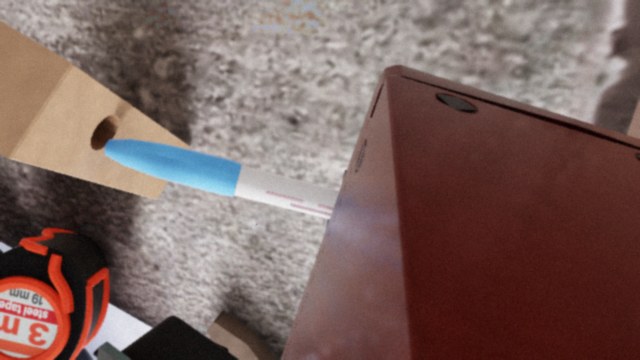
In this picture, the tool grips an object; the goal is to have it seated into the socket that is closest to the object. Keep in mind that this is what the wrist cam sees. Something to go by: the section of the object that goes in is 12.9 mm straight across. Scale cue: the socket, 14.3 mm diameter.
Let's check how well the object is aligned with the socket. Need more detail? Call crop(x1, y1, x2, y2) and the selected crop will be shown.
crop(70, 100, 260, 290)
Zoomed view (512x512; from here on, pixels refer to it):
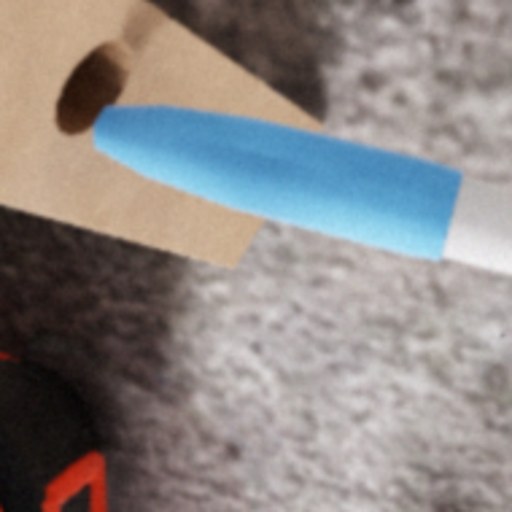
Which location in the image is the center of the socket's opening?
(94, 87)
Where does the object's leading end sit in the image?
(93, 125)
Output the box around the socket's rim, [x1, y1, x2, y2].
[55, 38, 132, 135]
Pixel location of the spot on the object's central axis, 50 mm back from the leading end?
(463, 219)
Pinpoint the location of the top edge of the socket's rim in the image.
(126, 41)
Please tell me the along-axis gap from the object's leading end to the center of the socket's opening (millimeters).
1.7 mm
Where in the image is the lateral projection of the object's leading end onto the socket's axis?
(105, 93)
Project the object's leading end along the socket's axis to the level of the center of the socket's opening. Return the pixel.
(82, 118)
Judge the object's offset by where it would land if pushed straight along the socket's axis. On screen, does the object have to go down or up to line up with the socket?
Up
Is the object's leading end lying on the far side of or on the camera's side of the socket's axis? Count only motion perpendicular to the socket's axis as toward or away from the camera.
Far side
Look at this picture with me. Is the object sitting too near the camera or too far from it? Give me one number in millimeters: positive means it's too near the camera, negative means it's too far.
-2.1 mm
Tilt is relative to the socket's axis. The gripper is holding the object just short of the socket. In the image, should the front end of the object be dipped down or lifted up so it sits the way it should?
up
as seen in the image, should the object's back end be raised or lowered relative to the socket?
it should be lowered.
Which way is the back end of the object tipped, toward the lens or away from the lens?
Away from the lens
